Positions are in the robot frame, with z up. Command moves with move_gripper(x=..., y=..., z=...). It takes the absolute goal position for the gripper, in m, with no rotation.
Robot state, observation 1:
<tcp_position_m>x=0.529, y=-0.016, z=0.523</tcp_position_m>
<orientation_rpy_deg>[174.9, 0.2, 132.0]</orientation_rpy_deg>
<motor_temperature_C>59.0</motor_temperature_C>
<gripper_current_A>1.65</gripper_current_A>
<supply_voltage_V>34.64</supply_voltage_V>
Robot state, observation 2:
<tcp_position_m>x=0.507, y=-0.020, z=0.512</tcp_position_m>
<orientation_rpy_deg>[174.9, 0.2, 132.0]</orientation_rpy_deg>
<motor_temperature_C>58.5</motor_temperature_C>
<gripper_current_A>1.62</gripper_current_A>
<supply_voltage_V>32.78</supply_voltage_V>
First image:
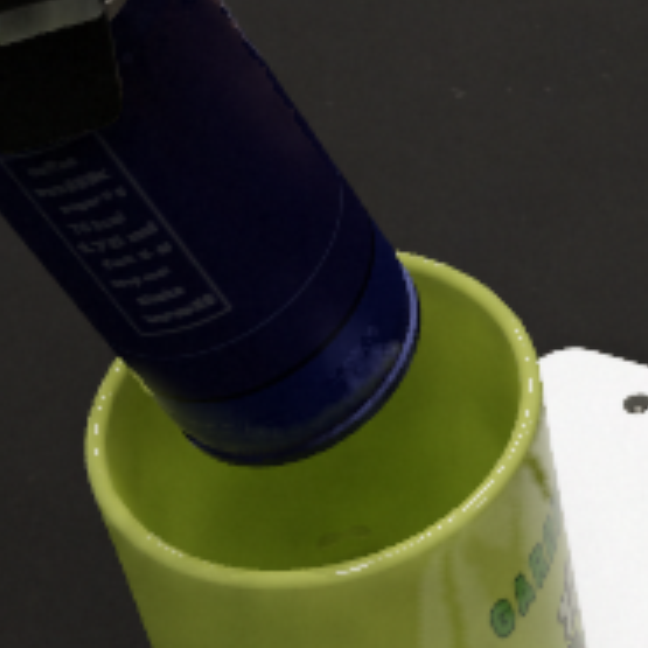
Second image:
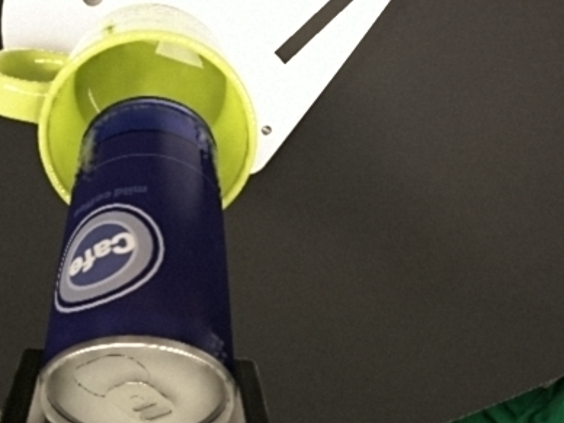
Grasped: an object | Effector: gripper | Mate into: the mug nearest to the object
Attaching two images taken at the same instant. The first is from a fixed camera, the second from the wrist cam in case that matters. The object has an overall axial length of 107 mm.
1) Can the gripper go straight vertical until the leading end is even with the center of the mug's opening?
move_gripper(x=0.507, y=-0.020, z=0.498)
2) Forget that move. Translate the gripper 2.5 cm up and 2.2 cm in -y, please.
move_gripper(x=0.507, y=-0.042, z=0.537)
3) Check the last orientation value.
[174.9, 0.2, 132.0]
